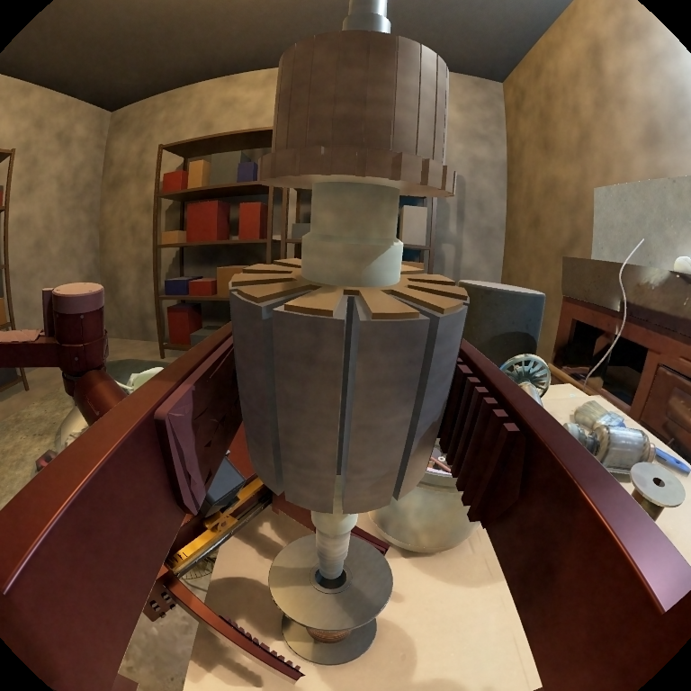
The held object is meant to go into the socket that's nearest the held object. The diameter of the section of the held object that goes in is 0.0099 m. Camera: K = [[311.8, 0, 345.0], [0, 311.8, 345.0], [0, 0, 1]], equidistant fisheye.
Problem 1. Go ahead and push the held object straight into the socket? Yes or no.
No. Swing the held object's top 8° away from the camera, pivoting on its bottom. Then guide it straight in.
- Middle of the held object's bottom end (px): (330, 570)
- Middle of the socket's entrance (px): (330, 576)
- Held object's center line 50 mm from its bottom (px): (334, 507)
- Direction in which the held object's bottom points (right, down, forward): [-0.06, 0.91, 0.42]
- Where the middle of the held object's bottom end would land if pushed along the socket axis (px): (330, 576)
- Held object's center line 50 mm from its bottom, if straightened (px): (333, 492)
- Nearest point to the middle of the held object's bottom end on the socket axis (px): (331, 570)
